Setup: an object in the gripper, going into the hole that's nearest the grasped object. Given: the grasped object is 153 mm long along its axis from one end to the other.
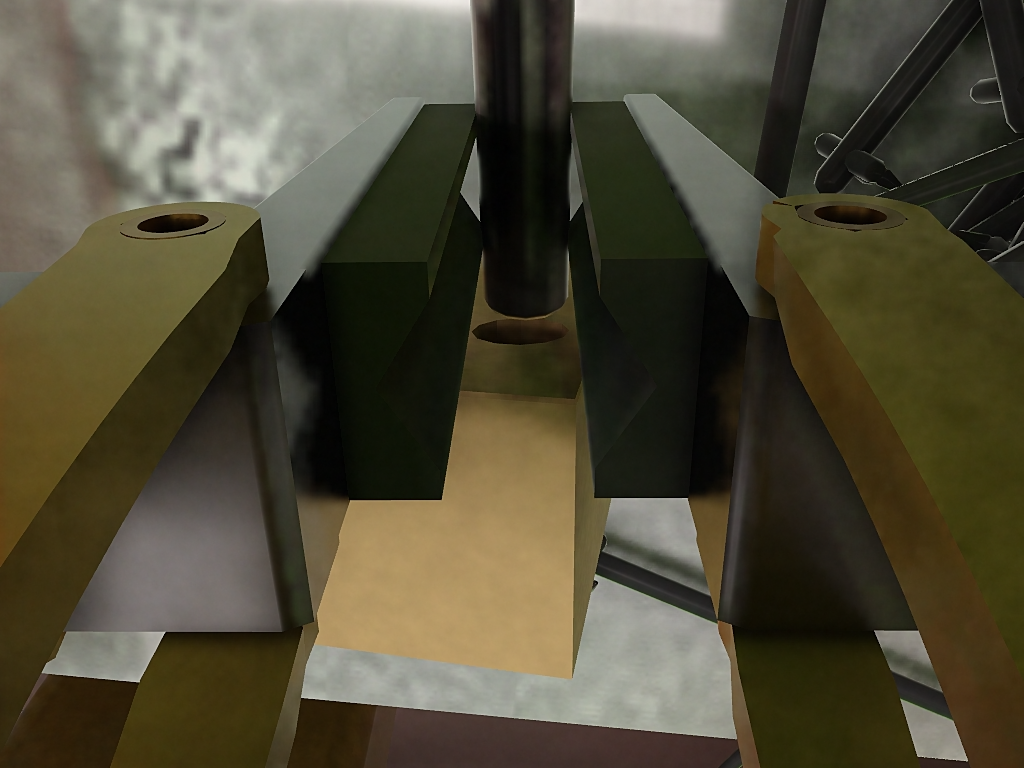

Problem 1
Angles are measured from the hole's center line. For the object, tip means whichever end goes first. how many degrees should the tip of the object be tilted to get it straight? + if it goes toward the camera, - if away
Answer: +15°
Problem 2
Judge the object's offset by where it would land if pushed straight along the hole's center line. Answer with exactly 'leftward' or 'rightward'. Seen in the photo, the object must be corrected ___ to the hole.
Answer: leftward
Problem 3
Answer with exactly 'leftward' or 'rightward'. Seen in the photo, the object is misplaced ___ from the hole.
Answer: rightward
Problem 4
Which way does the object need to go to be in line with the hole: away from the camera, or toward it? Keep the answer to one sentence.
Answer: It needs to go toward the camera.
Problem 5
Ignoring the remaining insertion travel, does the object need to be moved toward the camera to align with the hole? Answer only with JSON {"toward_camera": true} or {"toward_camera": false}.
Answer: {"toward_camera": true}
